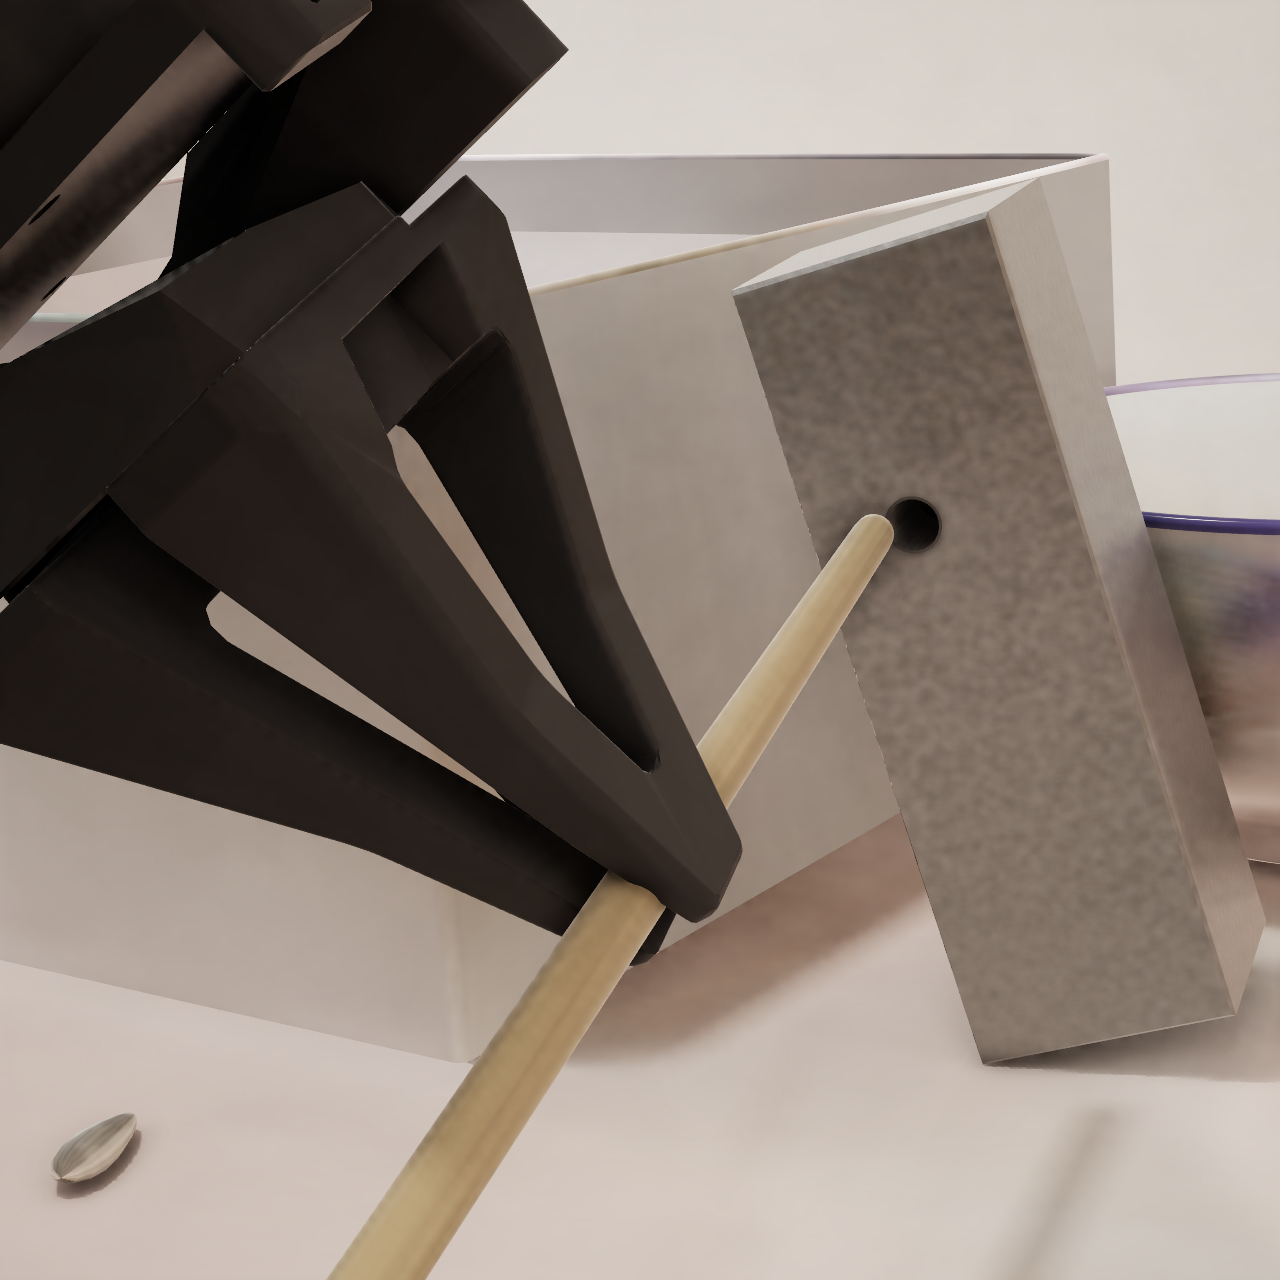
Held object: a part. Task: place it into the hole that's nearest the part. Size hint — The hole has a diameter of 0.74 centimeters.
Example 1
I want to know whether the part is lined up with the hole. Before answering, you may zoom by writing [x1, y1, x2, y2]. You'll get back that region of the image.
[800, 400, 990, 590]
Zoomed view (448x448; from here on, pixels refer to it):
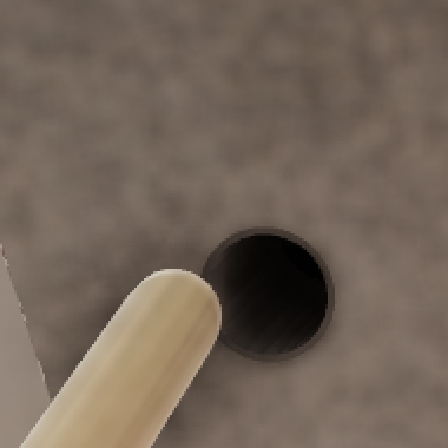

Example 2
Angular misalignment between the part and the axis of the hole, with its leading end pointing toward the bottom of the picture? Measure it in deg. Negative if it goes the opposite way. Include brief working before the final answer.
Leading end at (180, 306)
10 mm back along its center line: (140, 366)
If it were straight, that would be at (139, 347)
The difference has a component of 19.5 px toward the bottom of the picture
At about 16.95 px/mm, that's 19.5 / 16.95 = 1.2 mm
Its back end leans asin(1.2 / 10) = 7° that way, so its leading end points toward the top of the picture
=> -7

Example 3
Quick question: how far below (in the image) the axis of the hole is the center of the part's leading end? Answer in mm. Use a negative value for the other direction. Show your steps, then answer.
Leading end at (180, 306), hole at (267, 294)
Gap along the axis ≈ 12.1 mm
Pushed straight in, it lands at (227, 260)
Its miss has a component of 31.8 px toward the top of the picture
Scale that way ≈ 16.19 px/mm
Offset = 31.8 / 16.19 = 2.0 mm
=> -2.0

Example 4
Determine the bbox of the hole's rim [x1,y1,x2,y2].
[206, 234, 327, 354]

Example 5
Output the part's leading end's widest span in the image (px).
94

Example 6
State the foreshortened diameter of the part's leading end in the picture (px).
86

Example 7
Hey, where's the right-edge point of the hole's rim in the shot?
(328, 299)

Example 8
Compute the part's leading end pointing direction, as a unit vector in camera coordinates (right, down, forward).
[0.30, -0.38, 0.88]
